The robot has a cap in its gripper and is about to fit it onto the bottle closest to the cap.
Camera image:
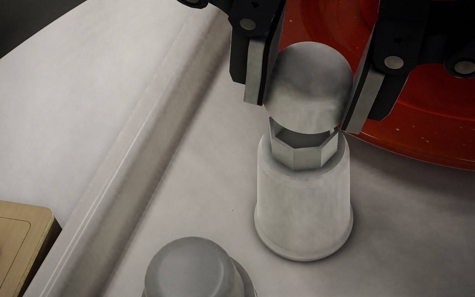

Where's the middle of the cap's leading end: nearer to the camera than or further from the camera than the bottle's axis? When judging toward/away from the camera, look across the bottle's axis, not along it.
further
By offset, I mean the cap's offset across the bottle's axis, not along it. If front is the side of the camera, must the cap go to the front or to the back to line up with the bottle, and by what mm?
To the front, 5.0 mm.
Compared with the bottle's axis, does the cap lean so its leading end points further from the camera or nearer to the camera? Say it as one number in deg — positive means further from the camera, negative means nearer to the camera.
6
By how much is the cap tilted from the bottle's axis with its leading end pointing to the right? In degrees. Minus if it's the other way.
-9
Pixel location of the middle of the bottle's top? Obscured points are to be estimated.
[303, 124]
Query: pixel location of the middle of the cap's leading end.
[305, 96]
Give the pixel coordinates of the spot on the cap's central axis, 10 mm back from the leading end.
[310, 79]
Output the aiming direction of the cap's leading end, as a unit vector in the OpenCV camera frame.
[-0.06, 0.52, 0.85]
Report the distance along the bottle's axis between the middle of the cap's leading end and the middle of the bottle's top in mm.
9.8 mm
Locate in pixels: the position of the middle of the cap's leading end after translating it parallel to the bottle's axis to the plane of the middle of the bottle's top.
[305, 114]
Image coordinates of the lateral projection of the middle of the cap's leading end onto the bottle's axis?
[303, 106]
